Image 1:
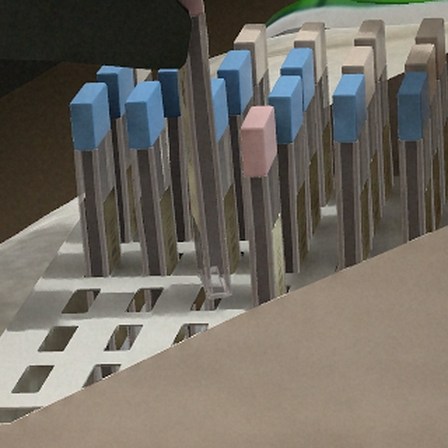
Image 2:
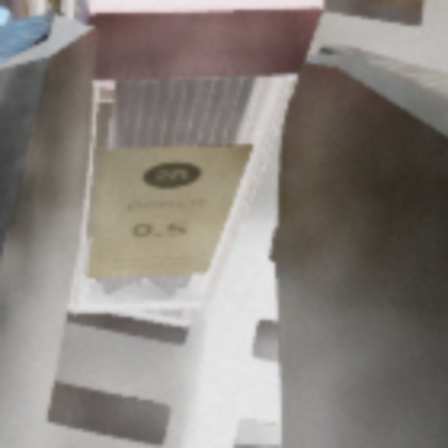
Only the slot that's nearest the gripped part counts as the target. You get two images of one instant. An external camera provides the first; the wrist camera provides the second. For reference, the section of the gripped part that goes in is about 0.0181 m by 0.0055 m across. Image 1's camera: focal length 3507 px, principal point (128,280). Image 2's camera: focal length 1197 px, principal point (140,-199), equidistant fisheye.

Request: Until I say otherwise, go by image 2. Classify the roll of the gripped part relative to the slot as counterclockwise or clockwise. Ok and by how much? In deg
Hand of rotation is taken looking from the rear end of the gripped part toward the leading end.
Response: counterclockwise, 16°

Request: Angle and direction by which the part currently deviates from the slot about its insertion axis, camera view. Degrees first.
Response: 16° counterclockwise

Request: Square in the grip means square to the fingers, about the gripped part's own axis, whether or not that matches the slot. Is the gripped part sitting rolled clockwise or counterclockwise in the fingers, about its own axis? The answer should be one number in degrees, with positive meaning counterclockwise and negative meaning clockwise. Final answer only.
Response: 9

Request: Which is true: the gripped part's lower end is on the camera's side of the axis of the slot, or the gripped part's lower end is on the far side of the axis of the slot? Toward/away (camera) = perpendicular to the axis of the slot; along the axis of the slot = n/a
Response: far side

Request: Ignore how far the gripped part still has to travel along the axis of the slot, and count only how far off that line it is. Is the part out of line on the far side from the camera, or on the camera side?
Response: On the far side from the camera, 1.5 mm.

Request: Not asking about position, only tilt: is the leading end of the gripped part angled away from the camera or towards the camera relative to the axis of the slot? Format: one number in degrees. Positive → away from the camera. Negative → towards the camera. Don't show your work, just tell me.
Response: 1

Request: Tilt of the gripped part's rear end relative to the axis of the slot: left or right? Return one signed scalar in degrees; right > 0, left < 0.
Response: 3

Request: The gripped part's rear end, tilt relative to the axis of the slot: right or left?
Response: right
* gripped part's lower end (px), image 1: (214,284)
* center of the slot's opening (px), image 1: (208,298)
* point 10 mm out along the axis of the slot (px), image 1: (205,254)
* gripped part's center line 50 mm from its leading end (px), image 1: (193,62)
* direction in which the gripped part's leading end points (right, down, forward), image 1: [0.10, 0.94, 0.34]
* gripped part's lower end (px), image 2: (137,293)
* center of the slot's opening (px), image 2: (123,312)
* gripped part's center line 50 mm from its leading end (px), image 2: (175,121)
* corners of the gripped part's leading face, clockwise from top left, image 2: (66,276), (205,270), (209,309), (68,315)
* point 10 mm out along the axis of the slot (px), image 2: (123,287)
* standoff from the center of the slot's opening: 0.0036 m
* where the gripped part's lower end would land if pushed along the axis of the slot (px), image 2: (137,302)
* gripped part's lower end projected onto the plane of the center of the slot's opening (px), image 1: (215,300)
